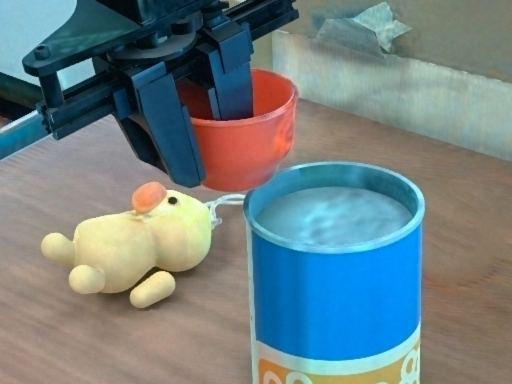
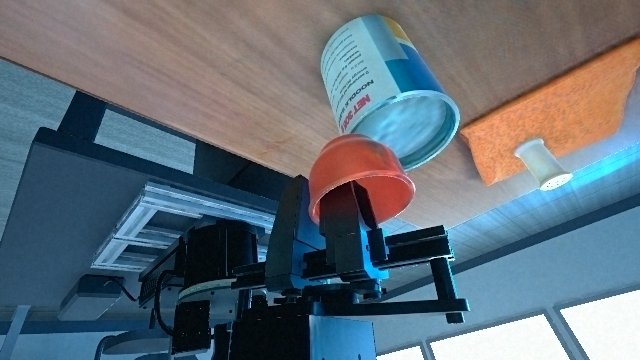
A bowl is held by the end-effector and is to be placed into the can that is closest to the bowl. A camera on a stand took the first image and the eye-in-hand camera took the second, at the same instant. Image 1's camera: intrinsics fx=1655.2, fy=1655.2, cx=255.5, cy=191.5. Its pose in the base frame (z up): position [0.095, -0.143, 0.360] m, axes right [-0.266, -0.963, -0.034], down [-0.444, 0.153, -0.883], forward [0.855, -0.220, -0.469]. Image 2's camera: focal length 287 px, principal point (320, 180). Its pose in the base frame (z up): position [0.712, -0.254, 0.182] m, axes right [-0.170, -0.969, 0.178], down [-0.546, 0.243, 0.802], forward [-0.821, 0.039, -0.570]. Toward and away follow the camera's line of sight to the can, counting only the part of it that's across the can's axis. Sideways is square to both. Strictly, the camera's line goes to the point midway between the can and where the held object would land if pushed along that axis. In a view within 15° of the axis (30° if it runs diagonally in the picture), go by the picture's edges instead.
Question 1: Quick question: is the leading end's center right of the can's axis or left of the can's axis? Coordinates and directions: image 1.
Left
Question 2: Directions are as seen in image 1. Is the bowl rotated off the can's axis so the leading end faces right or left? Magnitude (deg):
Right, 1 degree
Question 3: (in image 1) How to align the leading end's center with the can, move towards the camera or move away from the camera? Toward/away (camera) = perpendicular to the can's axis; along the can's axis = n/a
Towards
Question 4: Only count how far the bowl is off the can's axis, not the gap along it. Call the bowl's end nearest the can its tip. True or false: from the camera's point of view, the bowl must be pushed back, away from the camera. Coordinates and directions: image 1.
False
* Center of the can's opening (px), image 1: (333, 202)
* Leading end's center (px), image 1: (235, 176)
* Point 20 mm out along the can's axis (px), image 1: (332, 151)
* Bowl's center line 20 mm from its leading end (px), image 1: (232, 125)
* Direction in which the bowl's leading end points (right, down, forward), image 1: [0.06, 0.89, 0.46]
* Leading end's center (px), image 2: (347, 152)
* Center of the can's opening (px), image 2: (401, 141)
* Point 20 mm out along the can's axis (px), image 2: (414, 169)
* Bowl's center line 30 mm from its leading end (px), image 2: (361, 202)
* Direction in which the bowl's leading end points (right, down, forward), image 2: [-0.16, -0.80, 0.58]
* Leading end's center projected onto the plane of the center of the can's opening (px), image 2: (343, 139)
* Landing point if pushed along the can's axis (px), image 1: (236, 198)
